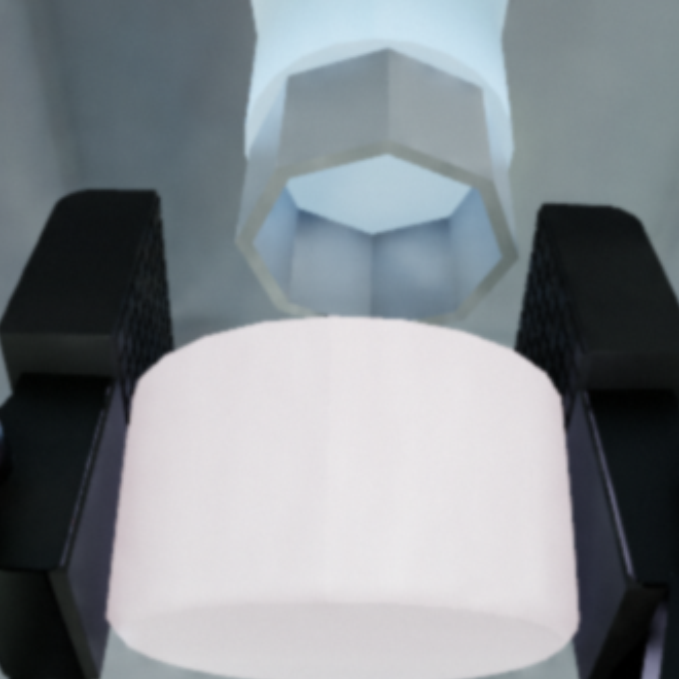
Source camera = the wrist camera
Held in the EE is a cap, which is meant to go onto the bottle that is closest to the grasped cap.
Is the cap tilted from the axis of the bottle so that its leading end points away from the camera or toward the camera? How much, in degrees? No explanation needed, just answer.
toward, 9°

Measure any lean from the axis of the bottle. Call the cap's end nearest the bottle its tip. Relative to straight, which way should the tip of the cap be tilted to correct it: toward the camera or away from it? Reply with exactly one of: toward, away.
away

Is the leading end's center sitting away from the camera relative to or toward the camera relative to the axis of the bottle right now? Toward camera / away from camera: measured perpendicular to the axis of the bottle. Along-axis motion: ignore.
toward

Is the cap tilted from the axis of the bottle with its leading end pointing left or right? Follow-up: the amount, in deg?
left, 1°

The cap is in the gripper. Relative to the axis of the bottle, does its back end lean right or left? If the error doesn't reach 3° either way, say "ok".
ok

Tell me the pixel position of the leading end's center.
(346, 426)

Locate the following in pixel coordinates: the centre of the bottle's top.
(378, 249)

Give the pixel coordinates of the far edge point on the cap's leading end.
(345, 499)

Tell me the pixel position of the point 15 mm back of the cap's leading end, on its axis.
(342, 638)

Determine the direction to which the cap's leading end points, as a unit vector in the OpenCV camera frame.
[0.03, -0.86, 0.52]

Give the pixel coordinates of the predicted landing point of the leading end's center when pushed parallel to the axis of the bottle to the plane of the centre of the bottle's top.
(355, 216)
